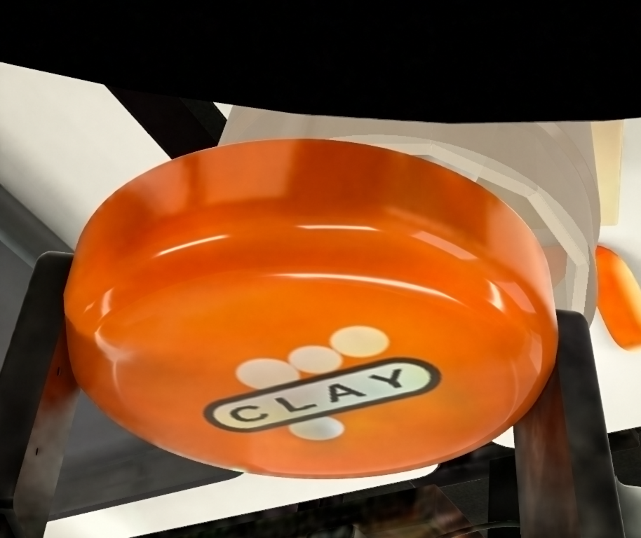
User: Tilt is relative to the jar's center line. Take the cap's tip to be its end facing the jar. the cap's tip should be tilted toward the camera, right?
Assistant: no
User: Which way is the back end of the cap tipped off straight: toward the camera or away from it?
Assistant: The back end is tipped away from the camera.
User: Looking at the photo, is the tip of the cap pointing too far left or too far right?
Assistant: It's pointing too far left.
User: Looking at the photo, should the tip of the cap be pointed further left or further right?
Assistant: It should be pointed further right.
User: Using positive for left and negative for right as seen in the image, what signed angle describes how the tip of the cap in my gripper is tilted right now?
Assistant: 7°
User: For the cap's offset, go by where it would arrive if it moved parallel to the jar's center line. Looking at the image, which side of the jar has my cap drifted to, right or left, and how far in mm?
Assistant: Left, 11.7 mm
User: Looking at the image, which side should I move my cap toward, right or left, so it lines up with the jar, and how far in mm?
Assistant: Right, 11.7 mm
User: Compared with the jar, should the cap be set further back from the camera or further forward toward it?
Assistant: Further back
